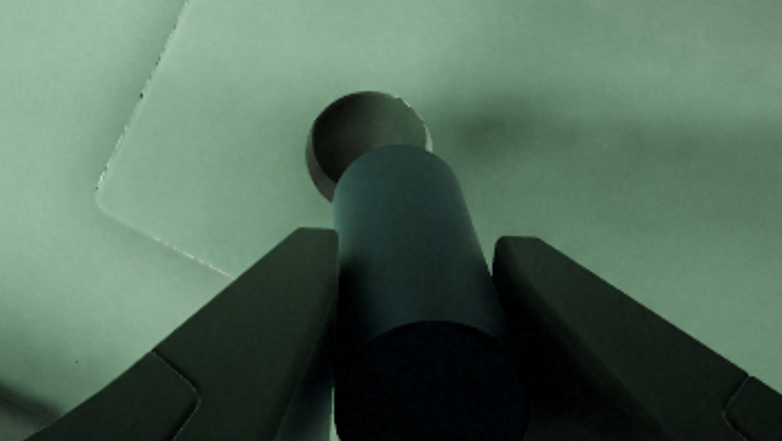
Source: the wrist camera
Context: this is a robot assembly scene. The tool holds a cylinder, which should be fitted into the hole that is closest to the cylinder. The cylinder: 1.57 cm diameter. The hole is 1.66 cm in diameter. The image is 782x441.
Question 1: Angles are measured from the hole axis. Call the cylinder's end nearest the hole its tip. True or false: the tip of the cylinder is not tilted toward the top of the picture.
False
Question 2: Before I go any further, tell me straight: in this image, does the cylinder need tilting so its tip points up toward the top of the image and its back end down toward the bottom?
No
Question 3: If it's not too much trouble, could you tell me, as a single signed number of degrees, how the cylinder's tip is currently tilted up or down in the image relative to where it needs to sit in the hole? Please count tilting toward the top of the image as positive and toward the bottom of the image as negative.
+8°
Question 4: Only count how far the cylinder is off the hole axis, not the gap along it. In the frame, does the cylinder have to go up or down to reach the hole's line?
It has to go up in the frame.
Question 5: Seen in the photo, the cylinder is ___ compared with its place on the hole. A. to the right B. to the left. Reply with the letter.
A
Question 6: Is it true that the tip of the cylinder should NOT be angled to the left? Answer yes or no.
yes
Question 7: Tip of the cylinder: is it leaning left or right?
Left.
